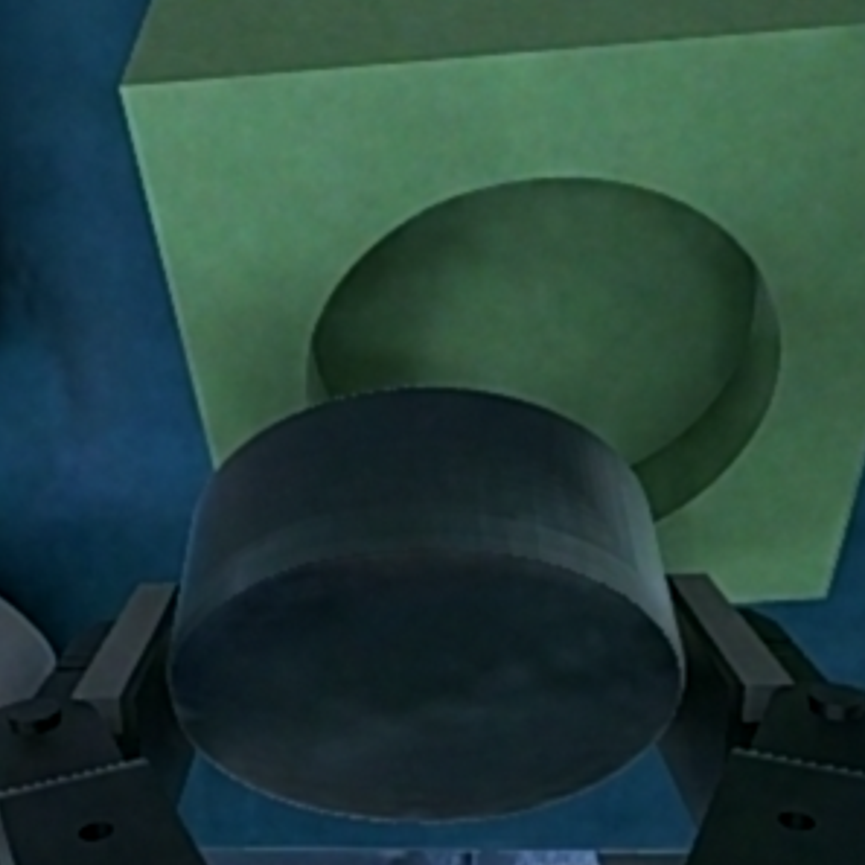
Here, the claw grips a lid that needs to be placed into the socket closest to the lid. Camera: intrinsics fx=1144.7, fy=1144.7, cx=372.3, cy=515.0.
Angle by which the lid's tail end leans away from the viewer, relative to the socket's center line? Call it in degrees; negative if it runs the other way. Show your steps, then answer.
If it were straight, the lid would be seen about 46° from end-on
It's seen about 51° from end-on
Its tail end leans 51 - 46 = 5° away from the viewer, so its leading end points toward the viewer
Final answer: +5
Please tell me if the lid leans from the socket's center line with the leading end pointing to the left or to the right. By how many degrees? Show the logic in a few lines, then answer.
Leading end at (420, 553)
20 mm back along its center line: (424, 680)
If it were straight, that would be at (424, 673)
The difference has a component of 1.4 px to the left
At about 8.21 px/mm, that's 1.4 / 8.21 = 0.2 mm
Its tail end leans asin(0.2 / 20) = 1° that way, so its leading end points to the right
Final answer: Right, 1°
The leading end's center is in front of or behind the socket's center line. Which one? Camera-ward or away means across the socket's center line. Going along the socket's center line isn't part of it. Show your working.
Leading end at (420, 553), socket at (540, 391)
Gap along the axis ≈ 23.6 mm
Pushed straight in, it lands at (416, 438)
Its miss has a component of 34.3 px away from the viewer
Scale that way ≈ 5.3 px/mm
Offset = 34.3 / 5.3 = 6.5 mm
Final answer: Behind
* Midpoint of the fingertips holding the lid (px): (422, 651)
